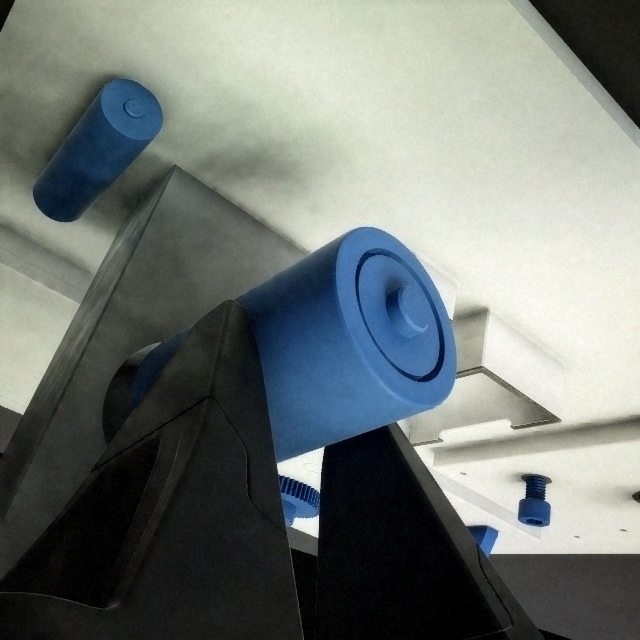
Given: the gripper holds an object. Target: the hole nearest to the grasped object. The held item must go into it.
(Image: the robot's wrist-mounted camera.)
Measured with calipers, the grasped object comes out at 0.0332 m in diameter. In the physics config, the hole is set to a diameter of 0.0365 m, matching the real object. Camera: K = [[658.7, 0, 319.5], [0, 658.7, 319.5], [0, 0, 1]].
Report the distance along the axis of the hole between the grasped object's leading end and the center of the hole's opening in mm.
7.6 mm

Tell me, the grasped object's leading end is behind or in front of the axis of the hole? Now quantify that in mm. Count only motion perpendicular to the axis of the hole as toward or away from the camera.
0.2 mm in front

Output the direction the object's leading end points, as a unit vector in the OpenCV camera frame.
[-0.72, 0.37, 0.59]

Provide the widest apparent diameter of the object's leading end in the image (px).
151

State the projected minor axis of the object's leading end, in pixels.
117

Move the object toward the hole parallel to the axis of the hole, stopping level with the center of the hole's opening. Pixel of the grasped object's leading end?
(179,416)

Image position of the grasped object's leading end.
(195,410)

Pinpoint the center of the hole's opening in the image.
(181,418)

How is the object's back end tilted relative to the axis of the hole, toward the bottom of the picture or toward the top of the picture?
Up

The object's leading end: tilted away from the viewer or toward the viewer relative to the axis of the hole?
Toward

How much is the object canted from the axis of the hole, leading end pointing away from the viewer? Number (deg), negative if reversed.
-12

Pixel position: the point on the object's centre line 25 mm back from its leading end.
(271,375)
